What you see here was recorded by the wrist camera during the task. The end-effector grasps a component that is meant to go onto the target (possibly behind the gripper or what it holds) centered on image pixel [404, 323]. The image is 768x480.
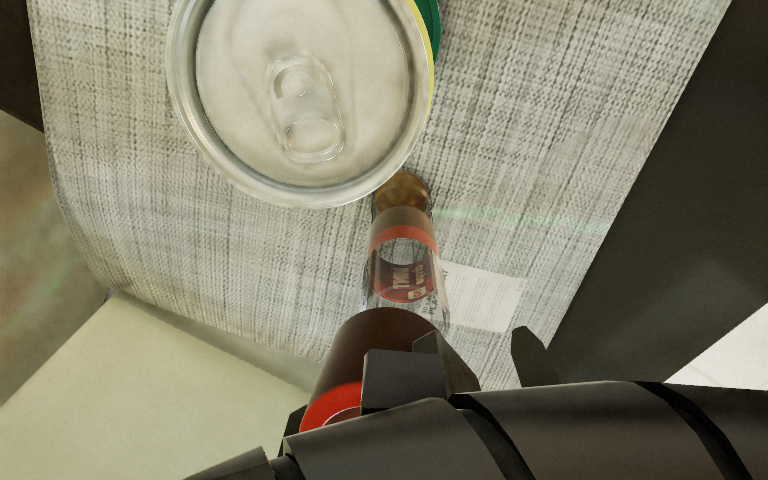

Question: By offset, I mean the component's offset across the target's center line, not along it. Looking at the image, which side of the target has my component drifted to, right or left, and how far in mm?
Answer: Left, 5 mm
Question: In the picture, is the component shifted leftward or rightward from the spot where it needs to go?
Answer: It's shifted leftward.
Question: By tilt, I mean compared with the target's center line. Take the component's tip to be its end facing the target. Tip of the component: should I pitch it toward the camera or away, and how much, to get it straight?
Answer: Toward, 9.6°
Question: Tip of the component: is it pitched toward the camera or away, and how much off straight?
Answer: Away, 9.6°
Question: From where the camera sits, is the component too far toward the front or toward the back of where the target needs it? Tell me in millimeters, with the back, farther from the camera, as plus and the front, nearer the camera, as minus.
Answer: -1 mm
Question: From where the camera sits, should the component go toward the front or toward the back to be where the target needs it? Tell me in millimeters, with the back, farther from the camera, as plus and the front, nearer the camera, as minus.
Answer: +1 mm
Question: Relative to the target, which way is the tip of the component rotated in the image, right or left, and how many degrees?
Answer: Right, 5.1 degrees
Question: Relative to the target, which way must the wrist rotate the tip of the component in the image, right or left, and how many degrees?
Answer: Left, 5.1 degrees
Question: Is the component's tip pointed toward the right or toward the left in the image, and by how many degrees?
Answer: Toward the right, 5.1°
